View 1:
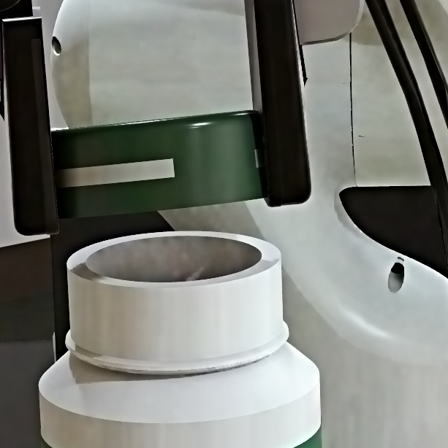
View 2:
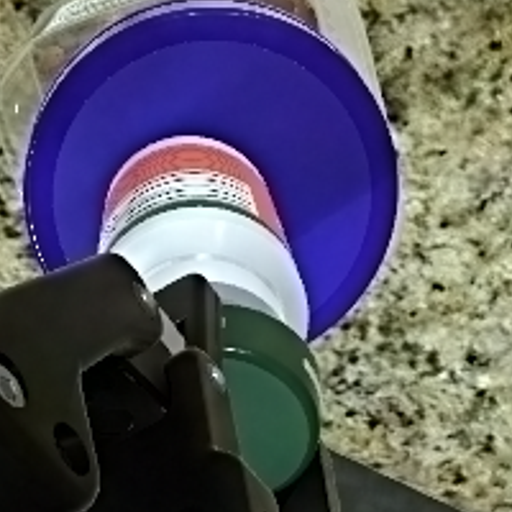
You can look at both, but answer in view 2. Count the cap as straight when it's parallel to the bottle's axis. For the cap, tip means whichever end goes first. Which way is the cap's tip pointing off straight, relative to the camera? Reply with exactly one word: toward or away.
toward
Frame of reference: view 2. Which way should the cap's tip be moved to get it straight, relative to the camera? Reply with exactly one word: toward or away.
away
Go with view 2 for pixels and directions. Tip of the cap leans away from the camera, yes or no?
No
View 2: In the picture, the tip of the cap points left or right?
right
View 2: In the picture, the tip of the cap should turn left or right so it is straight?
left
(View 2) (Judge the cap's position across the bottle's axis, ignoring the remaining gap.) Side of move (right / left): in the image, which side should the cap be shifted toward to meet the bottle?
Left
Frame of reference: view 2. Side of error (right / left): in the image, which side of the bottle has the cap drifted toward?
Right
